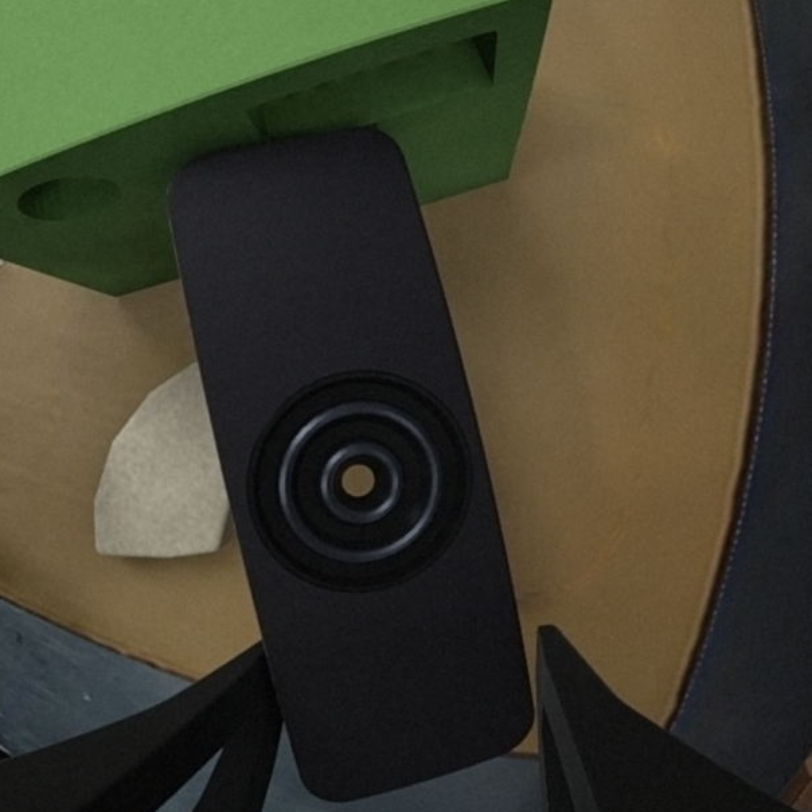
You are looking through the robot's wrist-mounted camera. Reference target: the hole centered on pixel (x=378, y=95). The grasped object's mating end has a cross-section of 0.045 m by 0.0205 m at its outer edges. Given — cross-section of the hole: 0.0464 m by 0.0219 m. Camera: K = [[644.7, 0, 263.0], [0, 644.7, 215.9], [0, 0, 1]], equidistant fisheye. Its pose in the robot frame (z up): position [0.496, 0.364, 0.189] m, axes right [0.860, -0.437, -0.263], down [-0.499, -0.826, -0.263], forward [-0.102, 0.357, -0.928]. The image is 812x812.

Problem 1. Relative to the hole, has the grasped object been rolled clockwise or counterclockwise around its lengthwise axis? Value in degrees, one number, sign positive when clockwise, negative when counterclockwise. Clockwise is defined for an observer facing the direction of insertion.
16.3
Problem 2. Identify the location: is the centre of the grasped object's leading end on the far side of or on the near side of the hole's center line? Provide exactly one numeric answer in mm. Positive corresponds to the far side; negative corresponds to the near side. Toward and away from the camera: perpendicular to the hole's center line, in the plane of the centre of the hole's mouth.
9
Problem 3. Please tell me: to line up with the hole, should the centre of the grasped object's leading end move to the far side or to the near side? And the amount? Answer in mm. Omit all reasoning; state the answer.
9 mm to the near side
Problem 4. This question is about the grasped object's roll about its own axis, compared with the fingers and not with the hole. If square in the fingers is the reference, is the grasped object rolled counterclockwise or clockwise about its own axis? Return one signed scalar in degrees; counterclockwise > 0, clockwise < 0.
-19.5
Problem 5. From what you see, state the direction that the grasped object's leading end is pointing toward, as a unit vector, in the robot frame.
[0.25, 0.97, 0.03]
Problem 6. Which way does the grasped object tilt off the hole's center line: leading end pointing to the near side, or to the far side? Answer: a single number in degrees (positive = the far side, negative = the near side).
-1.7
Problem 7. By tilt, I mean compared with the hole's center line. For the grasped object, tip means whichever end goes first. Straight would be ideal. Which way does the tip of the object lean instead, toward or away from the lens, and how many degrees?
Toward the lens, 1.7°
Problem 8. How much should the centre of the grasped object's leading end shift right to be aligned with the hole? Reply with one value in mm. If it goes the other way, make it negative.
22
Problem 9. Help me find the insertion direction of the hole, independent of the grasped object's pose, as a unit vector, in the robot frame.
[0.24, 0.97, 0.00]
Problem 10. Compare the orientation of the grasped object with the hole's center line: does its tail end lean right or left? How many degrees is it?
0.5° left
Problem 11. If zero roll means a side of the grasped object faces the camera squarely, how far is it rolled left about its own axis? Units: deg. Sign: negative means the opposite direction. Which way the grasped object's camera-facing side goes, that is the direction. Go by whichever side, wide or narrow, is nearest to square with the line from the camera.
-7.2
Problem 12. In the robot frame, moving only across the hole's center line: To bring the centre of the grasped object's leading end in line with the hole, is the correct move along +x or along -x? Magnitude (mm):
22 mm +x
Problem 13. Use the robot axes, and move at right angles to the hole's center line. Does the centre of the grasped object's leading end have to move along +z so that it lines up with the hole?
yes
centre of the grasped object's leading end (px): (276, 157)
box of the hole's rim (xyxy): [241, 28, 499, 154]
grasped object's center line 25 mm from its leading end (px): (306, 279)
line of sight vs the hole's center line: 63.7°
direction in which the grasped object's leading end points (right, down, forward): [-0.22, -0.93, 0.29]
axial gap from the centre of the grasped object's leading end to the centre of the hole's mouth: 2 mm
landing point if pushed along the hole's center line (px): (273, 148)
